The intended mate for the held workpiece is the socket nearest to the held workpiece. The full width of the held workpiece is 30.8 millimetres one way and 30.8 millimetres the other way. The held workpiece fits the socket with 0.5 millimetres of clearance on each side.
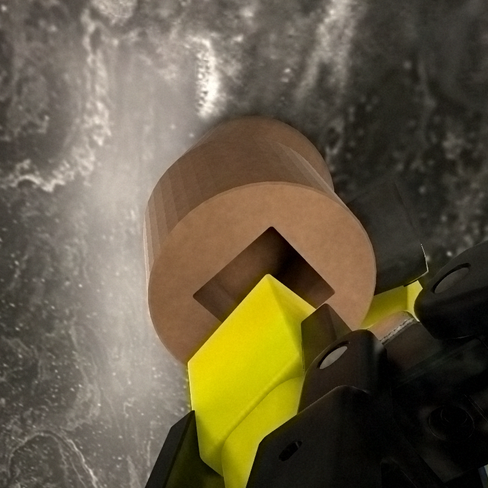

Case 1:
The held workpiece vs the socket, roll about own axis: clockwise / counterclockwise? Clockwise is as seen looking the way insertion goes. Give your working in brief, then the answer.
Across its leading end, its midline runs from (233, 393) to (314, 307)
Matched to the socket, that would run from (227, 389) to (319, 312)
So it's rolled about 7° counterclockwise
Answer: Counterclockwise
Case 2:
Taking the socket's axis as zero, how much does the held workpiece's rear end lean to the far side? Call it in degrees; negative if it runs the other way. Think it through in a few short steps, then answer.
If it were straight, the held workpiece would be seen about 37° from end-on
It's seen about 32° from end-on
Its rear end leans 37 - 32 = 5° to the near side, so its leading end points to the far side
Answer: -5
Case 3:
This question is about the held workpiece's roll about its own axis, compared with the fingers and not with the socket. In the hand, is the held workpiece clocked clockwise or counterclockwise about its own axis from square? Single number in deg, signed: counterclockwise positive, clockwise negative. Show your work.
Across its leading end, its midline runs from (233, 393) to (314, 307)
Square in the fingers, that would run from (226, 388) to (320, 313)
So it's rolled about 9° counterclockwise
Answer: 9
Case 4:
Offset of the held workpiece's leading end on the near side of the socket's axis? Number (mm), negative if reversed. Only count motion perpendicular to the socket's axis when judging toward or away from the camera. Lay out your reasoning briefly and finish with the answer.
Leading end at (272, 351), socket at (265, 294)
Gap along the axis ≈ 35.5 mm
Pushed straight in, it lands at (248, 285)
Its miss has a component of 14.5 px to the near side
Scale that way ≈ 2.85 px/mm
Offset = 14.5 / 2.85 = 5.1 mm
Answer: 5.1
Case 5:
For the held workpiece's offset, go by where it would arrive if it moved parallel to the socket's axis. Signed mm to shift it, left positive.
-3.9 mm
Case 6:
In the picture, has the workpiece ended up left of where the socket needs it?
Yes
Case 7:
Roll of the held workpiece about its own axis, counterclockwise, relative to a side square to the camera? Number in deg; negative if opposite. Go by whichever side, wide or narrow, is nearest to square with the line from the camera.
32
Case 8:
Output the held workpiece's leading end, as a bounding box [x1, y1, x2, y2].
[186, 272, 357, 422]
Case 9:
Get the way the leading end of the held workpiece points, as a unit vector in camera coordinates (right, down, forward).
[-0.13, -0.42, 0.90]
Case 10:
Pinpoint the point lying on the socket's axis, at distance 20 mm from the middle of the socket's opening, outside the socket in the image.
(279, 328)
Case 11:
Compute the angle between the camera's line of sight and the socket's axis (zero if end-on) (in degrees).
31
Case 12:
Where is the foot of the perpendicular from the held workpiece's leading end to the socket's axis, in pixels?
(293, 361)
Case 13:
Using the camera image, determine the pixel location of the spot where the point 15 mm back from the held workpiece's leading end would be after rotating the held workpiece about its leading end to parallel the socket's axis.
(286, 388)
